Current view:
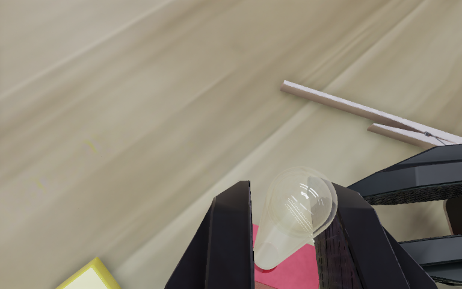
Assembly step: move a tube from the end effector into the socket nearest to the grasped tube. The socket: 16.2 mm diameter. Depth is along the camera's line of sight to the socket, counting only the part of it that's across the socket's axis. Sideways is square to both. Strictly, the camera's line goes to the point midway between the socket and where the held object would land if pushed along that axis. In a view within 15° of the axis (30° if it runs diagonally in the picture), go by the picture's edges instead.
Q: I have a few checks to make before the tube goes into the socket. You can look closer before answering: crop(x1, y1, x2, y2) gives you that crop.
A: crop(210, 169, 330, 289)
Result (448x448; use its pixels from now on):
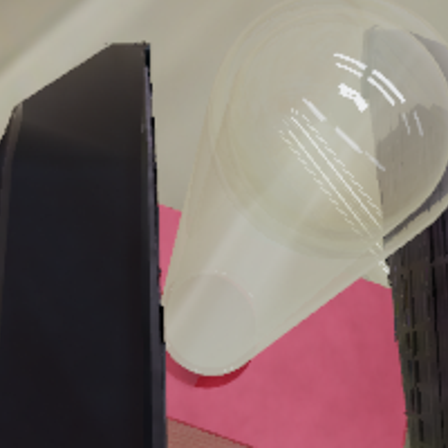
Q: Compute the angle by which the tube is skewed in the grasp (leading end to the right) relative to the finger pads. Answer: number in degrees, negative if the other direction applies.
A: 1
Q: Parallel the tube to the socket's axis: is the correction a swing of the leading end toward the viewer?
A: Yes
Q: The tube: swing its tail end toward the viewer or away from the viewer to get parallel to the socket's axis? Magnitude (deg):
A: Away, 14 degrees
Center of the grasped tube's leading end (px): (210, 320)
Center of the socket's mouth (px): (203, 329)
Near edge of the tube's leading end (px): (163, 345)
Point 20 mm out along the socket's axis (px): (244, 309)
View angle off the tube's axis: 5 degrees
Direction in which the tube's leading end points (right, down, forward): [0.04, 0.33, 0.94]
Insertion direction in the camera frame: [-0.20, 0.39, 0.90]
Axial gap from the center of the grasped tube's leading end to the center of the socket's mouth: 4 mm
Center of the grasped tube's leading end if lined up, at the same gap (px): (212, 325)
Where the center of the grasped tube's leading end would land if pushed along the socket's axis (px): (202, 325)
